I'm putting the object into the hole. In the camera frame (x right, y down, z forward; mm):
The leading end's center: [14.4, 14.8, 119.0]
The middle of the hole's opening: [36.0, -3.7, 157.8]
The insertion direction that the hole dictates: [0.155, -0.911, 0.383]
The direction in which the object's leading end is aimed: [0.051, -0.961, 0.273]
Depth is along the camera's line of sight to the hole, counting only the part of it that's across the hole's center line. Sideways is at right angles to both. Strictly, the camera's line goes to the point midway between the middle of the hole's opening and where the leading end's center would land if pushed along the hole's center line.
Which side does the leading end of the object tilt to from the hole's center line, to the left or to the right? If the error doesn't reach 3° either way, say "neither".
Left
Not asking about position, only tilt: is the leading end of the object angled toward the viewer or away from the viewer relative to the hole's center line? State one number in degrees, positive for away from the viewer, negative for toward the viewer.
-7.7
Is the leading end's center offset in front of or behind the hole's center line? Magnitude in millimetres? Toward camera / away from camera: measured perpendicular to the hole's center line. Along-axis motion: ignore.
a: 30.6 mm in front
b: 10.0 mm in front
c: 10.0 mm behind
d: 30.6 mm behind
a
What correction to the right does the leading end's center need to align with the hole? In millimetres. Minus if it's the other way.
12.4
